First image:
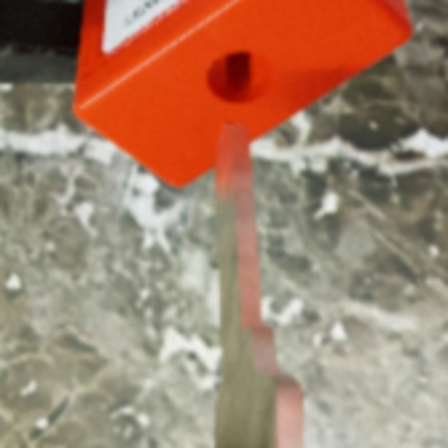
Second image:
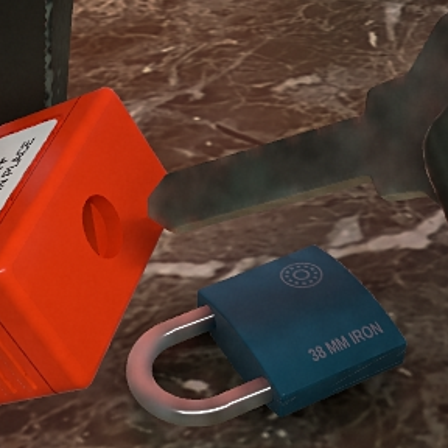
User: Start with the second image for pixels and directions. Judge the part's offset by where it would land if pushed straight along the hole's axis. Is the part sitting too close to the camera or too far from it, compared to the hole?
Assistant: Too close
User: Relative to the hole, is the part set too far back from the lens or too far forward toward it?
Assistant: Too far forward toward the lens, 1.6 mm.
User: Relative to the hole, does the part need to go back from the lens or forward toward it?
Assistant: Back from the lens, 1.6 mm.
